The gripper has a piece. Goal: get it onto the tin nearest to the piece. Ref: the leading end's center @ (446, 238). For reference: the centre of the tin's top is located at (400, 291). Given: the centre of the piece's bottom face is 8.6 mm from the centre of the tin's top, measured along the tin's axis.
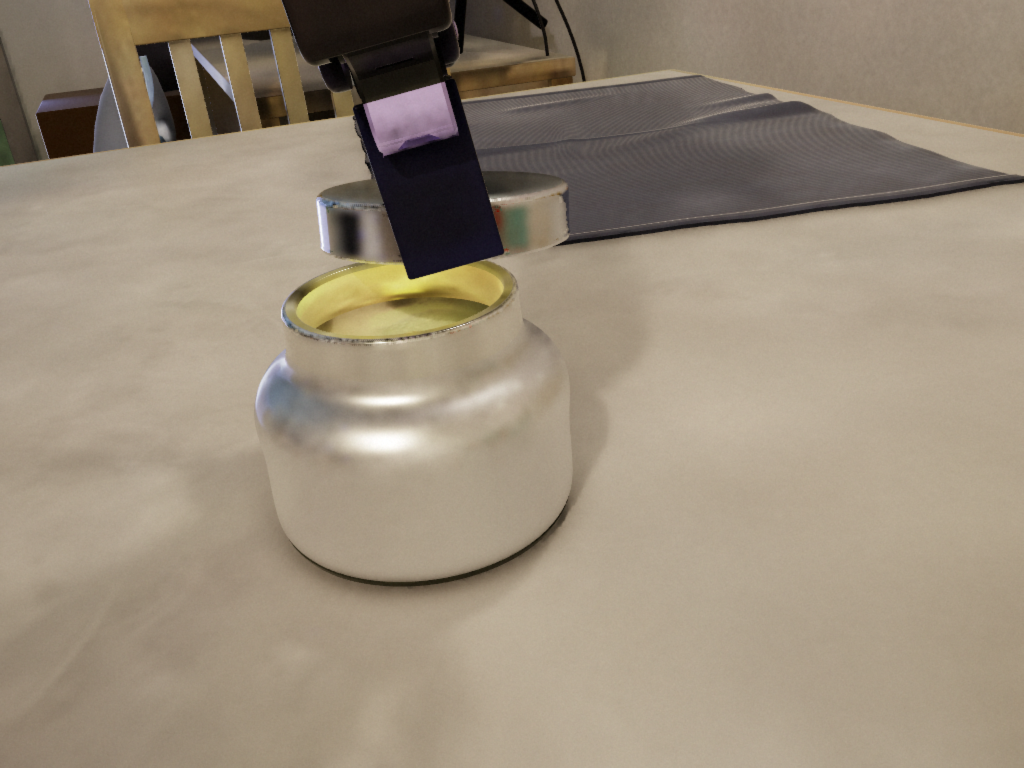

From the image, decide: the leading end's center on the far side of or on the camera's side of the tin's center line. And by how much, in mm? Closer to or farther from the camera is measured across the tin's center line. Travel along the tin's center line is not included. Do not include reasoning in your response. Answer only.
12 mm to the far side
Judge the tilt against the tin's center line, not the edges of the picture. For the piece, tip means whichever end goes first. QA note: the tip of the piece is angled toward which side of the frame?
Left
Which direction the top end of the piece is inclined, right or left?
It is inclined to the right.
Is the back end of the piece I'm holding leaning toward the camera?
No.
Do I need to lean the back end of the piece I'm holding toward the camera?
Yes.
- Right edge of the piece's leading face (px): (568, 231)
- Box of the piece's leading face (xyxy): [320, 218, 570, 265]
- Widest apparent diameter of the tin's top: 238 px
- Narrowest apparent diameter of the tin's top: 85 px
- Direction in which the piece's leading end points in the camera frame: [0.04, 0.94, 0.34]
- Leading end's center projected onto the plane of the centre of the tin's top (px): (449, 270)
